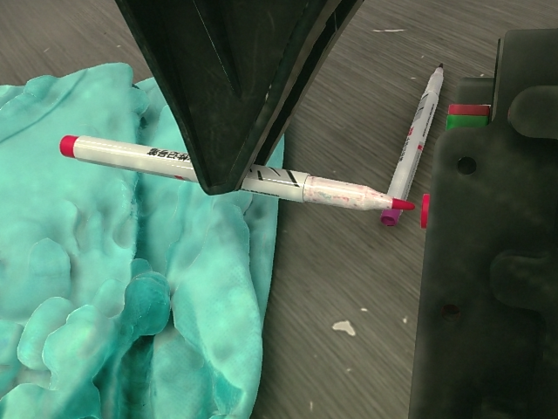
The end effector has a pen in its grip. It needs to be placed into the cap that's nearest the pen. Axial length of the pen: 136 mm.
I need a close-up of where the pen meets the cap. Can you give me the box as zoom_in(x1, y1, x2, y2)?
zoom_in(300, 120, 440, 260)
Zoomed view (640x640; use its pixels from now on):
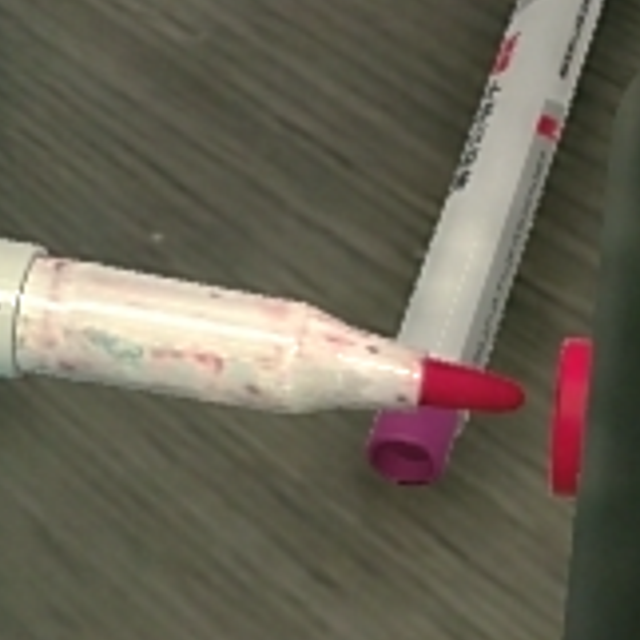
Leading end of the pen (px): (524, 399)
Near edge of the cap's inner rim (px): (554, 417)
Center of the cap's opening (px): (557, 417)
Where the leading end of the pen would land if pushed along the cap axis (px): (562, 402)
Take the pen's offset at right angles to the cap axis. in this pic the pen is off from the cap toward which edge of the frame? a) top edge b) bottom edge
a
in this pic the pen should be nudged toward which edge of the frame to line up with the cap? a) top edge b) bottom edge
b
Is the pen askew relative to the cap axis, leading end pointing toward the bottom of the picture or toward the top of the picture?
Down
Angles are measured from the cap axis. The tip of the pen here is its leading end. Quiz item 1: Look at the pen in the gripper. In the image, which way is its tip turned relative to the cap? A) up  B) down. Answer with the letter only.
B
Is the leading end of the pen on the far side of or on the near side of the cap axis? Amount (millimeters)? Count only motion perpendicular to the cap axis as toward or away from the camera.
Unclear from this view: somewhere between 14 mm to the near side and 12 mm to the far side. A closer look or another angle would help.
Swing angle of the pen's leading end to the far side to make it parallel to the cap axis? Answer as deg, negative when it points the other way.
-1.5
